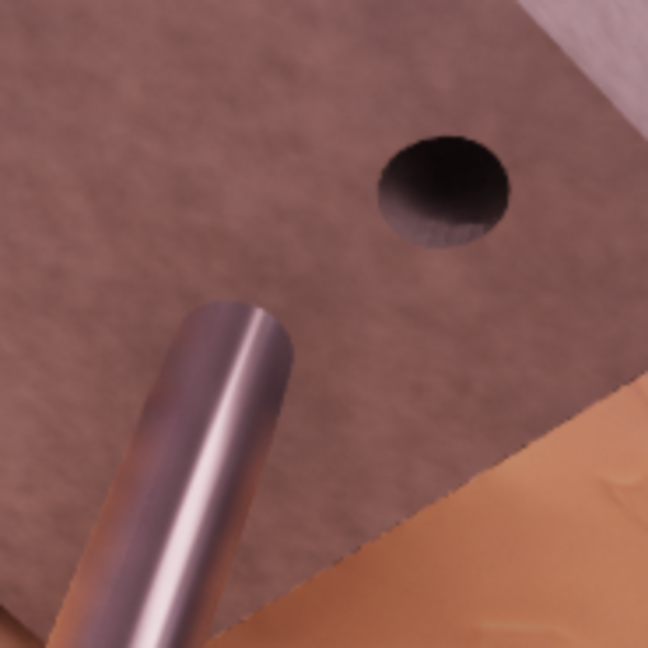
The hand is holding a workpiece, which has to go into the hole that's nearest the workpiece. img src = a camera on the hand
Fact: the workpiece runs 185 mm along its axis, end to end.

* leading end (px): [232, 350]
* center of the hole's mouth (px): [442, 193]
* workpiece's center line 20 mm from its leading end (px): [162, 565]
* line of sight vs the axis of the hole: 28°
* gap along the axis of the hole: 27.0 mm
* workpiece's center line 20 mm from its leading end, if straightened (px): [148, 541]
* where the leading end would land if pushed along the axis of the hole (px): [318, 154]
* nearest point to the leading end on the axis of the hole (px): [374, 398]

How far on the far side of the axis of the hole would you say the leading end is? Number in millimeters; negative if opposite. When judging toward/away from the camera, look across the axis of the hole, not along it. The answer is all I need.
0.0

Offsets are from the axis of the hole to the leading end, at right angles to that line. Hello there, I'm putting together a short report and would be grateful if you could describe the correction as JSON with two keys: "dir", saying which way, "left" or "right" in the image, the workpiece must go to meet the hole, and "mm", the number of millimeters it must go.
{"dir": "right", "mm": 9.4}

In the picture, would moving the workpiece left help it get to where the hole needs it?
No

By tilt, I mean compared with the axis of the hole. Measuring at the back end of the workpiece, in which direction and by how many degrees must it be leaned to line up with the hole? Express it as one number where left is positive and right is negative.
+3°

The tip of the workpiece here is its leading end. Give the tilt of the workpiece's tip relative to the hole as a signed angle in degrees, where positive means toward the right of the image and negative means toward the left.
-3°

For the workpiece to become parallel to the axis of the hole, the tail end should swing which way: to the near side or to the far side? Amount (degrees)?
near side, 4°

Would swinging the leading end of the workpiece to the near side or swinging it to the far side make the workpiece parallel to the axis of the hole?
far side
